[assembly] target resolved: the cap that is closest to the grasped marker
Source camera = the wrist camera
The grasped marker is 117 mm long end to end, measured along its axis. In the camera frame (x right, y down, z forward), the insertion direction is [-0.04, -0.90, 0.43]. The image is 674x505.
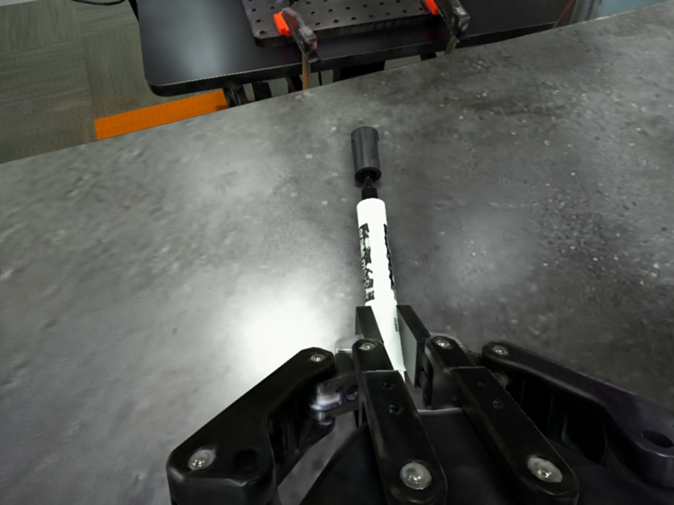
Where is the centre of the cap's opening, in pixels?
(368, 175)
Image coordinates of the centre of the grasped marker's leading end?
(367, 176)
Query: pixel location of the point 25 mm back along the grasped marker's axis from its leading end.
(371, 212)
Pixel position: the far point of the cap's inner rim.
(368, 180)
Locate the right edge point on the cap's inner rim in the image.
(376, 174)
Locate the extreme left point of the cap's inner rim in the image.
(359, 176)
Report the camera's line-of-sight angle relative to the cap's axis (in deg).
52
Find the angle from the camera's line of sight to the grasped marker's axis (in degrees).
52
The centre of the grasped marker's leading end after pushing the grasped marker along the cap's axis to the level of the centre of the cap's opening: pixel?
(367, 174)
